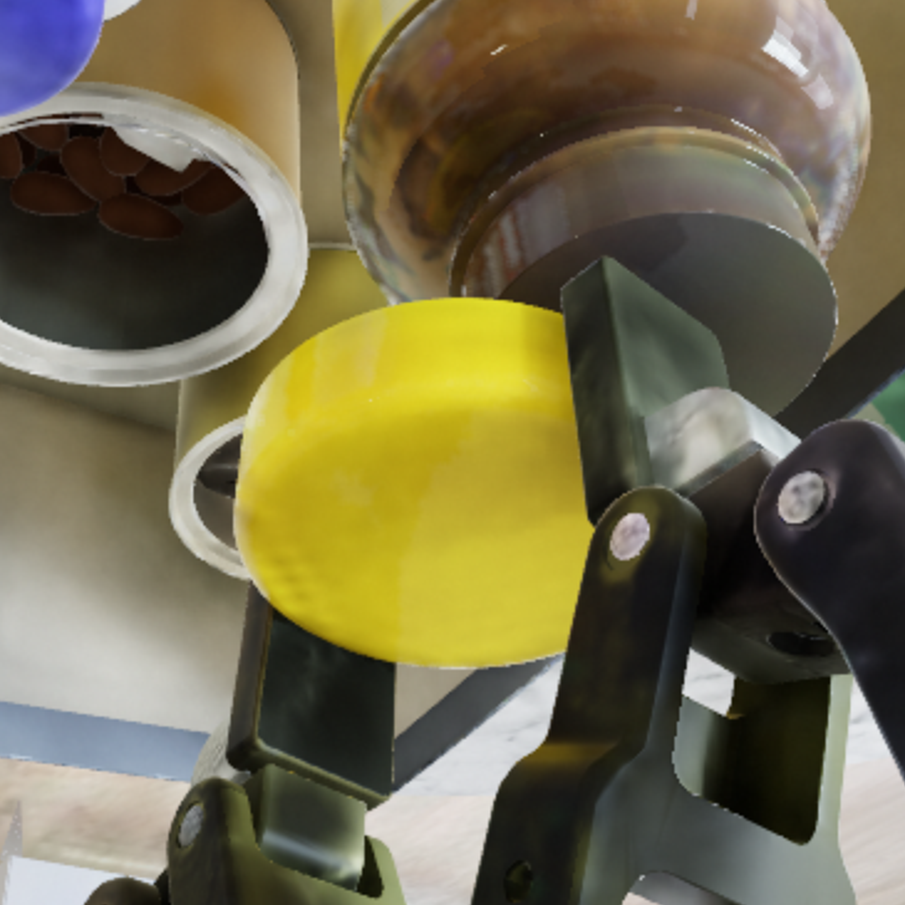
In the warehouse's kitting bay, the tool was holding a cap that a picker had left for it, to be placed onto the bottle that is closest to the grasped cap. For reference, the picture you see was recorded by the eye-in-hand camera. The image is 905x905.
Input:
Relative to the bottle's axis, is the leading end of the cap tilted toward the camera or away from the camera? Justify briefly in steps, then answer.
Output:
If it were straight, the cap would be seen about 52° from end-on
It's seen about 50° from end-on
Its rear end leans 52 - 50 = 2° toward the camera, so its leading end points away from the camera
So: Away
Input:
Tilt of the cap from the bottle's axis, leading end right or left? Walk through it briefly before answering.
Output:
Leading end at (460, 456)
10 mm back along its center line: (461, 518)
If it were straight, that would be at (468, 520)
The difference has a component of 6.4 px left
At about 7.99 px/mm, that's 6.4 / 7.99 = 0.8 mm
Its rear end leans asin(0.8 / 10) = 5° that way, so its leading end points right
So: Right
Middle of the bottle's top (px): (657, 353)
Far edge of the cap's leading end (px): (495, 581)
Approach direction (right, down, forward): [-0.10, -0.71, 0.70]
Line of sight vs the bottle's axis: 49 degrees
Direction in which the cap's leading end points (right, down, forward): [-0.01, -0.69, 0.72]
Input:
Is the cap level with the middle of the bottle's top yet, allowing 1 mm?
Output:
No
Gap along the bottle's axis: 10.4 mm
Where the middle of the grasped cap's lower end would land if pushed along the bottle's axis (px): (452, 396)
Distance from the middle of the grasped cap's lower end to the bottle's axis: 28.2 mm
